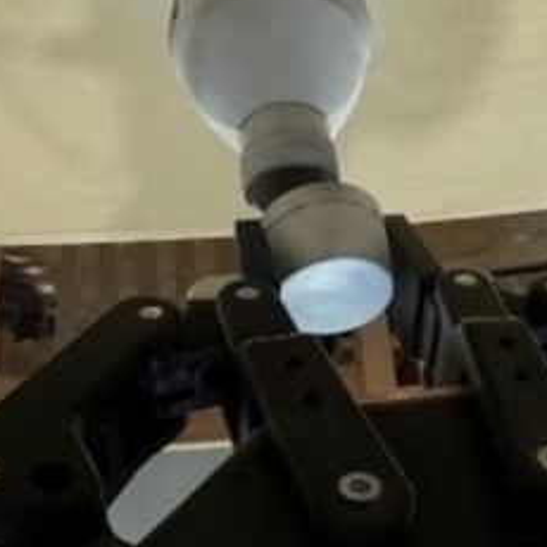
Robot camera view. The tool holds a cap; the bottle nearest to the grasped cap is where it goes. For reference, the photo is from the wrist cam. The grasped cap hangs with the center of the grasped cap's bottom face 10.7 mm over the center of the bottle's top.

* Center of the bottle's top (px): x=292, y=192
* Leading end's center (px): x=320, y=228
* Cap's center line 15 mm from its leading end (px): x=328, y=272
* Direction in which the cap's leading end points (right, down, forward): [-0.02, -0.60, 0.80]
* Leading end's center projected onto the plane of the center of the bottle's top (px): x=315, y=196

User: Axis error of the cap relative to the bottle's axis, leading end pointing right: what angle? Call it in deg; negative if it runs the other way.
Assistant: -2

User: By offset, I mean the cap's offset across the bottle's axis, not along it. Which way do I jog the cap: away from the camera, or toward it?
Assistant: toward

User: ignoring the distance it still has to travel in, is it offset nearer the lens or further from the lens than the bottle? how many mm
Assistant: further from the lens, 3.1 mm

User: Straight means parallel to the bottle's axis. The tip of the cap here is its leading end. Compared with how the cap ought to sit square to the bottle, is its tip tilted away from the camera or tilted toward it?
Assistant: Away from the camera

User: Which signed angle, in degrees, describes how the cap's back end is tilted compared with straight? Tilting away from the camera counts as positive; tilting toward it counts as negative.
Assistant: -8°
